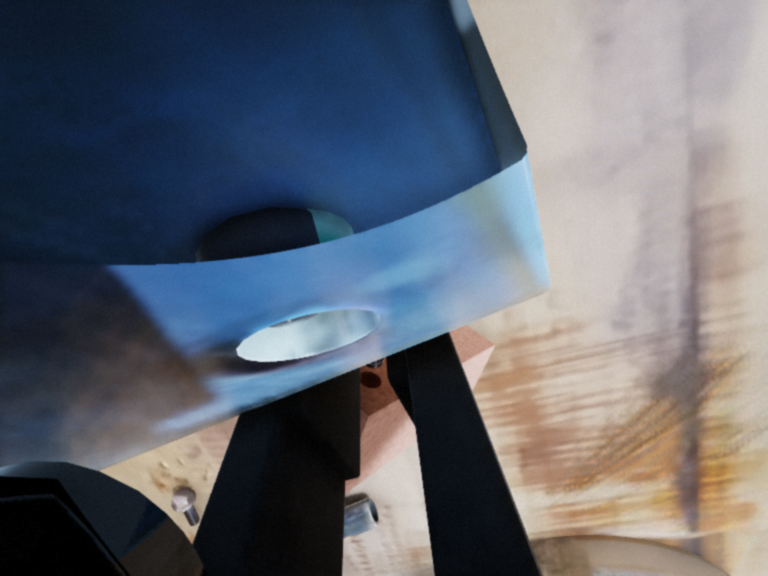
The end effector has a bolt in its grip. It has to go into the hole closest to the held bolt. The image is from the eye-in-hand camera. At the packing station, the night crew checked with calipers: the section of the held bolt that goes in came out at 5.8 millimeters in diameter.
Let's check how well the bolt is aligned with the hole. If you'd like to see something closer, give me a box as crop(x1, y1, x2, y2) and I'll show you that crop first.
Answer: crop(300, 320, 400, 420)
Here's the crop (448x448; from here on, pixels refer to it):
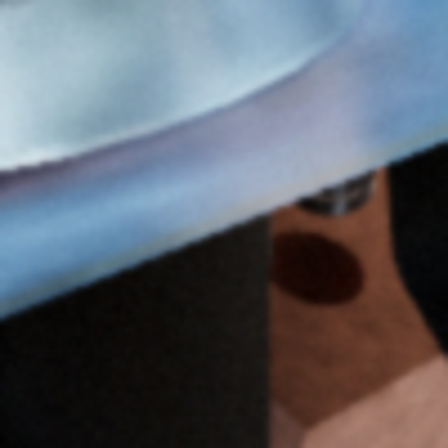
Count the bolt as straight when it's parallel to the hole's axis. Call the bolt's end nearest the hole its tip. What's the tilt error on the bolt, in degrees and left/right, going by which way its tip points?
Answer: 11° right
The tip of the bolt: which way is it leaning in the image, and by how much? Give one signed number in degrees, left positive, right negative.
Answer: -11°
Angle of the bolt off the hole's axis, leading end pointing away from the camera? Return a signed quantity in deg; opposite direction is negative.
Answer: 6
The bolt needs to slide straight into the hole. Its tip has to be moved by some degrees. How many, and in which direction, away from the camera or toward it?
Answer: 6 degrees, toward the camera.
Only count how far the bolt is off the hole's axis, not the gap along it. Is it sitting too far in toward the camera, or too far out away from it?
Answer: Too far out away from it
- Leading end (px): (327, 193)
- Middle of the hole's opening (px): (313, 267)
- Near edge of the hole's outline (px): (301, 301)
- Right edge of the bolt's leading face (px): (373, 202)
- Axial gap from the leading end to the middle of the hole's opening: 0.2 cm
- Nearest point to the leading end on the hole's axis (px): (323, 238)
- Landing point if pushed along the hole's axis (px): (317, 222)
